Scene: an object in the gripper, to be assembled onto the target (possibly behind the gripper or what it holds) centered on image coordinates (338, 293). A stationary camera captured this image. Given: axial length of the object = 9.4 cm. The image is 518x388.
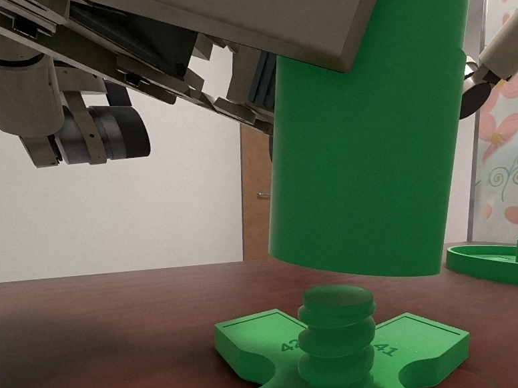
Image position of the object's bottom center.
[357, 254]
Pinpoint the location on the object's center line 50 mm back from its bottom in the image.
[376, 31]
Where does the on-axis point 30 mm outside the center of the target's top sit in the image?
[339, 194]
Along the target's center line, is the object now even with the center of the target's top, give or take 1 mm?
No
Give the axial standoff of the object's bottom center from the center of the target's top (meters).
0.0141 m
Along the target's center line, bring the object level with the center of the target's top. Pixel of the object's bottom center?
[356, 311]
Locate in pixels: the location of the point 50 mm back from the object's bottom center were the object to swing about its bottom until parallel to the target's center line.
[362, 33]
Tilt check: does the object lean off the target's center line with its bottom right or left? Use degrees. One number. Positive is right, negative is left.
-3
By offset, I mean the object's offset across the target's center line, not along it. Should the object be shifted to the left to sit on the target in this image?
Yes
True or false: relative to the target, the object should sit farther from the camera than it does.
True
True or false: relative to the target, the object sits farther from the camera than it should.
False
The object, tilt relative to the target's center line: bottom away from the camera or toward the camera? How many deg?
Away, 1°
